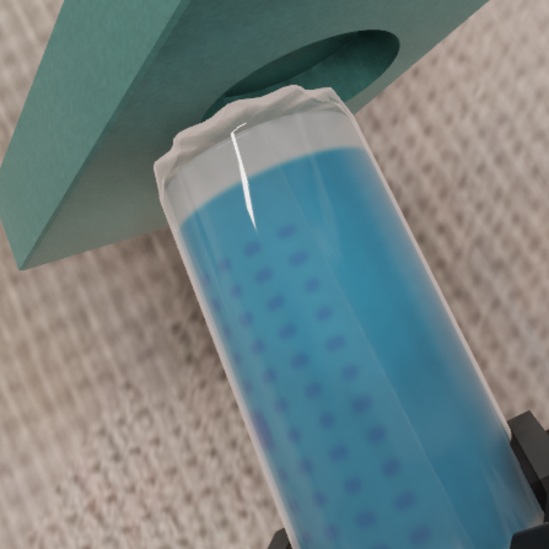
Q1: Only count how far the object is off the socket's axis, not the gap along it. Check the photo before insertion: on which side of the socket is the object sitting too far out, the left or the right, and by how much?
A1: The left, 14.7 mm
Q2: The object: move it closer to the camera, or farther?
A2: Closer
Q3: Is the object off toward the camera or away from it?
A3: away
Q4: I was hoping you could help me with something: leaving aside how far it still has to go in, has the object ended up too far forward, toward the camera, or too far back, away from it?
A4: back
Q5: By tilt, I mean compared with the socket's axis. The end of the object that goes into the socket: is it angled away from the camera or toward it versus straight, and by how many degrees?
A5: Away from the camera, 5°
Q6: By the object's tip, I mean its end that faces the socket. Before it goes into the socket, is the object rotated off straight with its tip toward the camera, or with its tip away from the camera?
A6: It's rotated with its tip away from the camera.
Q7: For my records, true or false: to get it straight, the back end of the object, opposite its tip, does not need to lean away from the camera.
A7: False
